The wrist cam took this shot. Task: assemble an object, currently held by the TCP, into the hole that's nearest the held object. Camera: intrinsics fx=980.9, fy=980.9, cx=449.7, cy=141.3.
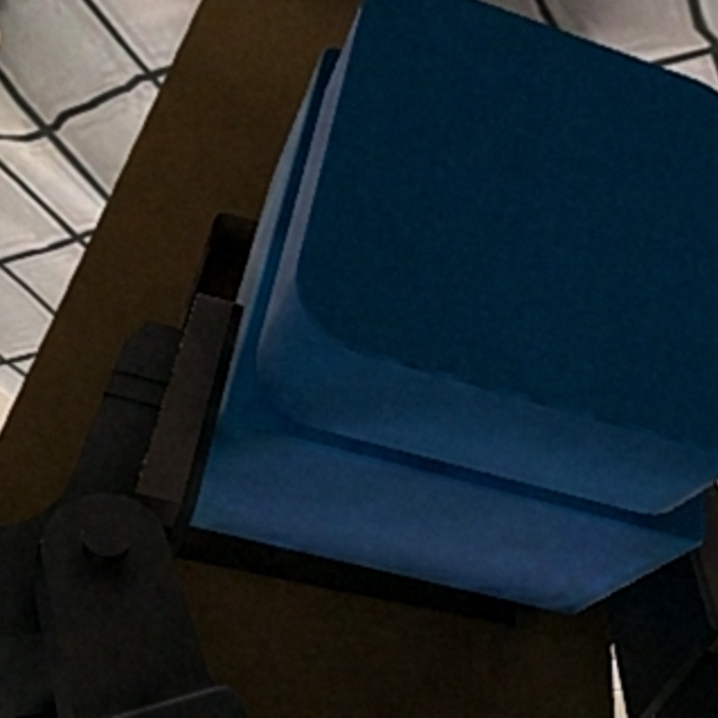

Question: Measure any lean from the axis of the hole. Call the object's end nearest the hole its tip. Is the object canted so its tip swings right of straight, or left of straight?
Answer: Left

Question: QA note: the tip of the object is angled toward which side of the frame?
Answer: Left

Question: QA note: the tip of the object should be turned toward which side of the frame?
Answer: Right

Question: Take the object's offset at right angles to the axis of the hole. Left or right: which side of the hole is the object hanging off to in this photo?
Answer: right

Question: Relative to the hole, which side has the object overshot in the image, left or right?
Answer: Right

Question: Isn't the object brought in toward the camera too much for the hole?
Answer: Yes

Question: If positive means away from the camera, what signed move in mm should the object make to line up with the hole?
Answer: +0.8 mm

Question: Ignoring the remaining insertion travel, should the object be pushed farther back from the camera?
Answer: Yes.

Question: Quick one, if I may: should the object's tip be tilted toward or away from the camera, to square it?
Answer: Toward

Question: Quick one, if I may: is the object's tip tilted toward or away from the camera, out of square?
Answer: Away
